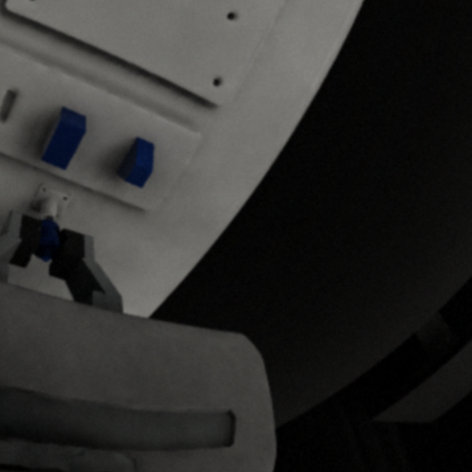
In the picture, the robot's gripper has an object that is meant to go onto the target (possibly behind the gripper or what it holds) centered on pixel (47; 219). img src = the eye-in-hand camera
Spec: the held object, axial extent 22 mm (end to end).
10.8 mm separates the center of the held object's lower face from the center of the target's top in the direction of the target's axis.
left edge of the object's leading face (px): [31, 229]
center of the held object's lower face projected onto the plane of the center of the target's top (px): [47, 216]
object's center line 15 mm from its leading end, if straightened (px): [42, 251]
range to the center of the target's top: 19.5 cm
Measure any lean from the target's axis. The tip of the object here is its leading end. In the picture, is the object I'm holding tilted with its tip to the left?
Yes
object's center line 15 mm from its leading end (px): [46, 249]
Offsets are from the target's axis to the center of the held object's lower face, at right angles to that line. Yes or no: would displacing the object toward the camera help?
No
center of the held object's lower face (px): [45, 230]
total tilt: 7 deg
